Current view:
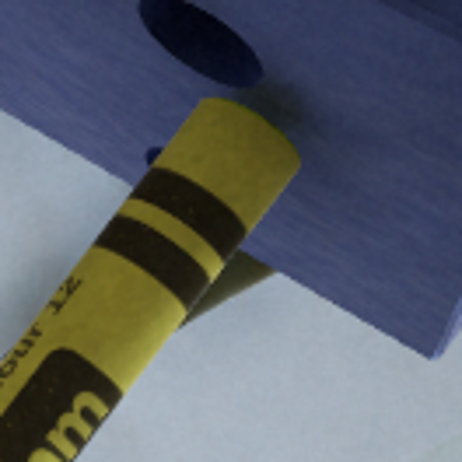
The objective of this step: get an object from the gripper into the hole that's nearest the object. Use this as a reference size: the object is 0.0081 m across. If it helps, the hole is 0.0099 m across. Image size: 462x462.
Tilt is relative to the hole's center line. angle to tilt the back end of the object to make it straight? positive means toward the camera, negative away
+2°

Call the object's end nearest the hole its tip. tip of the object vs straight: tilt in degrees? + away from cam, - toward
-2°

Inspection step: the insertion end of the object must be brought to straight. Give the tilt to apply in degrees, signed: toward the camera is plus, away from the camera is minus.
-2°

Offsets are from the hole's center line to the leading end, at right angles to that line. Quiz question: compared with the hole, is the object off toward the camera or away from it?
Away from it

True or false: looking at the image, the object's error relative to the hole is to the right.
True
